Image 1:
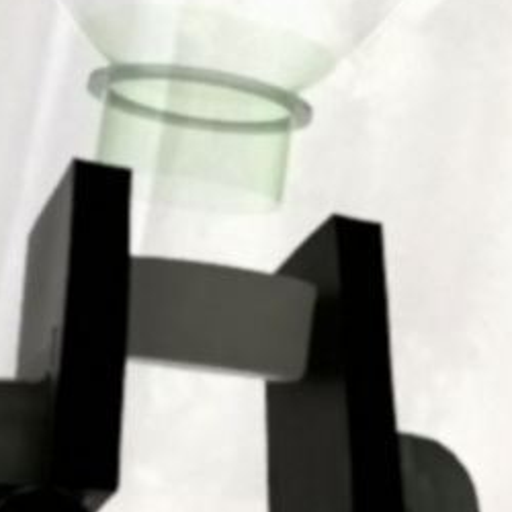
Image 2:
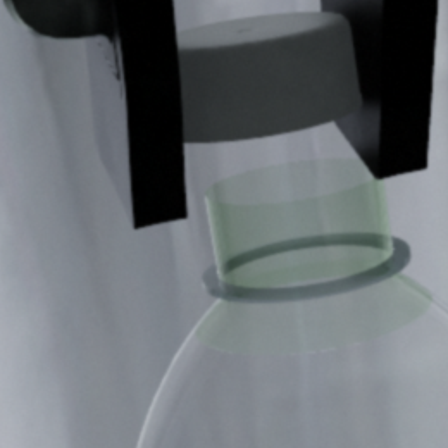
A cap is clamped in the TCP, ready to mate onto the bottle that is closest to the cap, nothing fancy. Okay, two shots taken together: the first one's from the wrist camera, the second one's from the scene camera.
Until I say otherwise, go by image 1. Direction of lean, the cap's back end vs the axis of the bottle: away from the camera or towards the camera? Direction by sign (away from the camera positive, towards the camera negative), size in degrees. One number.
-1
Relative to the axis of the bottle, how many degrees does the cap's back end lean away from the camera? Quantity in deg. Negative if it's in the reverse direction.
-1
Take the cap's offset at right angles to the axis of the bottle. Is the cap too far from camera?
Yes
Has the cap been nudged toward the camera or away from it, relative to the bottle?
Away from it
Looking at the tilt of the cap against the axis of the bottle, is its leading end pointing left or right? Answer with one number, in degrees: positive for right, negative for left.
-1
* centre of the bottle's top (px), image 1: (199, 108)
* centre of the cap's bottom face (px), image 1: (203, 275)
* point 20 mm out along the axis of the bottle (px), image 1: (174, 267)
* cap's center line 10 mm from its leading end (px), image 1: (192, 357)
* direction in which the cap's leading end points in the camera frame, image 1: [0.12, -0.97, 0.21]
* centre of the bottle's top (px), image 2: (305, 259)
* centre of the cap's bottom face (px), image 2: (257, 116)
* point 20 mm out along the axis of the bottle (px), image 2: (283, 113)
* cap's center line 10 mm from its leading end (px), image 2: (246, 39)
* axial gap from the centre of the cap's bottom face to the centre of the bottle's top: 20 mm
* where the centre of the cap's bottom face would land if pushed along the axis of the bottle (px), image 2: (280, 266)
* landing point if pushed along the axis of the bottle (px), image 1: (227, 114)
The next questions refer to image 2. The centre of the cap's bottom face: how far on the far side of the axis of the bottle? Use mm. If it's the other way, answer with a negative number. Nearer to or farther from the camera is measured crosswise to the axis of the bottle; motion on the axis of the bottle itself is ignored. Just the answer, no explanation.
-1
